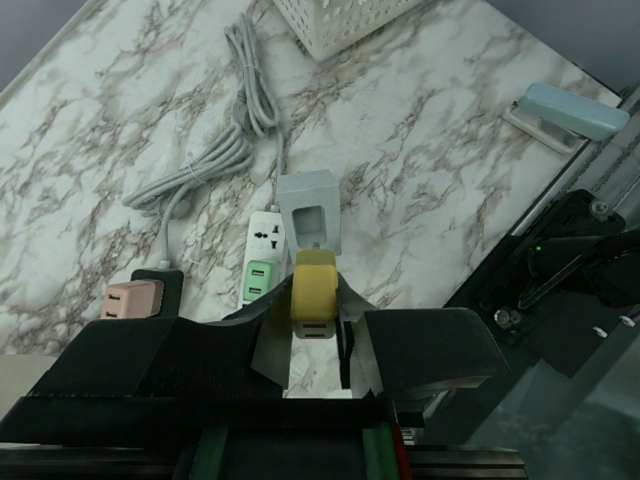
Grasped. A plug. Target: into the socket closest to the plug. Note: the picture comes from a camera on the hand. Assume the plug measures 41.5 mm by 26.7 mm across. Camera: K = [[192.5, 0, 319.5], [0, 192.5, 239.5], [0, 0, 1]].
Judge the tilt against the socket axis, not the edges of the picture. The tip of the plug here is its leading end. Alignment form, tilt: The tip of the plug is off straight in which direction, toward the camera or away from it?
The tip is off straight by 12° toward the camera.
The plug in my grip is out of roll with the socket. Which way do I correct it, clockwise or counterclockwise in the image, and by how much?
Counterclockwise, by 6°.
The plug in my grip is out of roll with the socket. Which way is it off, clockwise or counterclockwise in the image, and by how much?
Clockwise, by 6°.
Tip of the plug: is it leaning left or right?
Right.
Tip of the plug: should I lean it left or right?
Left.
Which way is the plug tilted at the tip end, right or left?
Right
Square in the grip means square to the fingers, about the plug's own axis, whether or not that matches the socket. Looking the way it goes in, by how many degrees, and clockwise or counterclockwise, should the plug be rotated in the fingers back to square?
It should be rotated 6° counterclockwise back to square.
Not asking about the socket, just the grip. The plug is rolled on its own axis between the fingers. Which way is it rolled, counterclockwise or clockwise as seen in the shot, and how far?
Clockwise, 6°
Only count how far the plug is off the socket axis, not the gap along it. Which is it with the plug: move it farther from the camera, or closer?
Move it farther from the camera, 3.6 mm.
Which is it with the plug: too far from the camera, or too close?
Too close to the camera, 3.6 mm.
